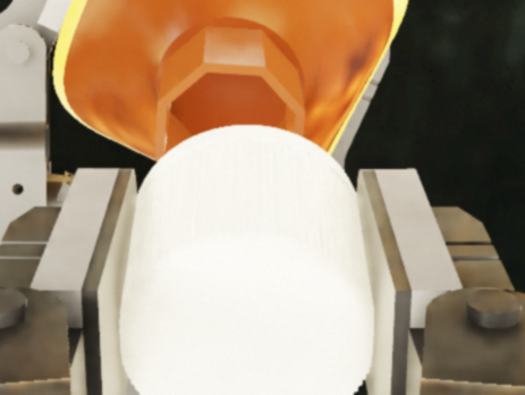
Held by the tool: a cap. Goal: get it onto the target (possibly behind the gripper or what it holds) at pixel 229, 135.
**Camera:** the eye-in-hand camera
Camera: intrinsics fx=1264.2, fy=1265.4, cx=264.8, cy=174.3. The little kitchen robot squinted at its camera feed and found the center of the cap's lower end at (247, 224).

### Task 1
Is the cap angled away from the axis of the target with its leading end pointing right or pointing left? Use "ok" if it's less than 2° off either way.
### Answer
ok
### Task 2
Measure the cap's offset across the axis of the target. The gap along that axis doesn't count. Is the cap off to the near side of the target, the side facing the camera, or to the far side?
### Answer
far
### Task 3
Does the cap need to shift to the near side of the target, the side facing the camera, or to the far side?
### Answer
near
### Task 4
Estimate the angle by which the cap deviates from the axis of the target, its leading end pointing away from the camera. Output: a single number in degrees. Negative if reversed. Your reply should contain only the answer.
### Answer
-9
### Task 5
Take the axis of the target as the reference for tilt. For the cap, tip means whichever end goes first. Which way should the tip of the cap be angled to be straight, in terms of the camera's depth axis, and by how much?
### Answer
Away from the camera, 9°
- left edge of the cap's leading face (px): (133, 225)
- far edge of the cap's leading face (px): (247, 317)
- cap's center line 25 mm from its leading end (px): (247, 345)
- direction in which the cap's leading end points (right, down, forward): [-0.02, -0.50, 0.87]
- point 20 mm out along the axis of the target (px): (228, 184)
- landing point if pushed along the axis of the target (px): (245, 150)
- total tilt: 9°
